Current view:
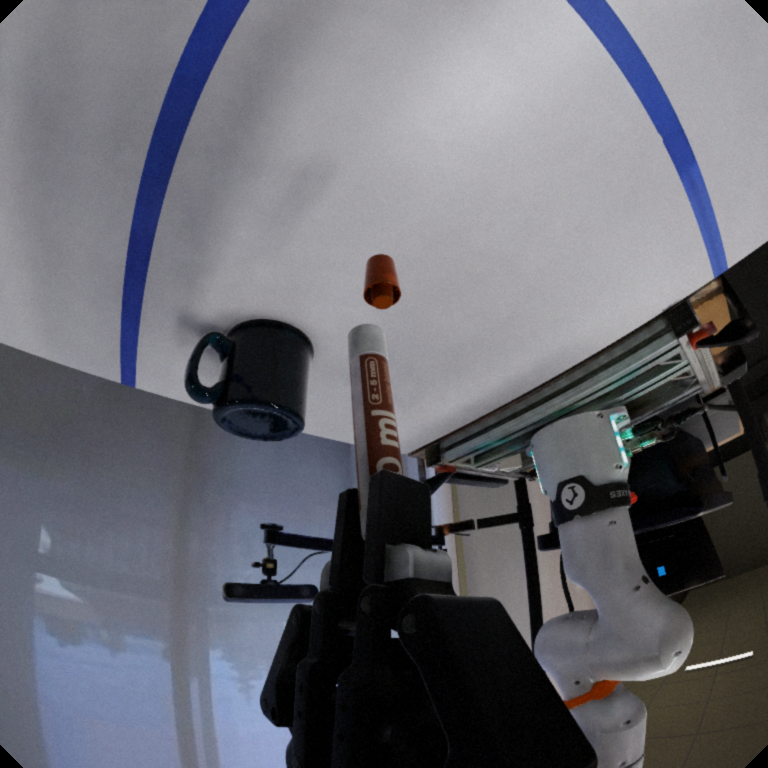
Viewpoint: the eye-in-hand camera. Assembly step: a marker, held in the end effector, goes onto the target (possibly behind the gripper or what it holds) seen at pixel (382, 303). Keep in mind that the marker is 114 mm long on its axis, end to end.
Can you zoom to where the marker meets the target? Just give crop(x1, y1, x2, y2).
crop(280, 270, 430, 420)
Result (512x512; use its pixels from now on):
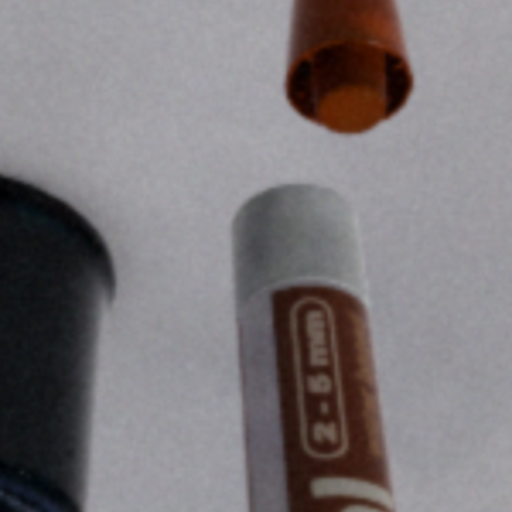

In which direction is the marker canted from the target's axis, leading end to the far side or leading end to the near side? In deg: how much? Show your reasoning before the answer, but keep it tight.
If it were straight, the marker would be seen about 52° from end-on
It's seen about 48° from end-on
Its back end leans 52 - 48 = 4° to the near side, so its leading end points to the far side
Final answer: Far side, 4°

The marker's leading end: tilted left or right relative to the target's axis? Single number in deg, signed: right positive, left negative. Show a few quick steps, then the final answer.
Leading end at (294, 226)
30 mm back along its center line: (312, 409)
If it were straight, that would be at (298, 417)
The difference has a component of 14.1 px right
At about 8.1 px/mm, that's 14.1 / 8.1 = 1.7 mm
Its back end leans asin(1.7 / 30) = 3° that way, so its leading end points left
Final answer: -3

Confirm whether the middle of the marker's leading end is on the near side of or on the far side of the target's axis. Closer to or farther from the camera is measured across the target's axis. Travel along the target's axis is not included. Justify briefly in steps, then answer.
Leading end at (294, 226), target at (350, 113)
Gap along the axis ≈ 13.0 mm
Pushed straight on, it lands at (292, 156)
Its miss has a component of 40.8 px to the far side
Scale that way ≈ 4.78 px/mm
Offset = 40.8 / 4.78 = 8.5 mm
Final answer: Far side
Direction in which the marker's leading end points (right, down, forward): [-0.10, -0.82, 0.56]
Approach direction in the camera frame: [-0.04, -0.86, 0.51]
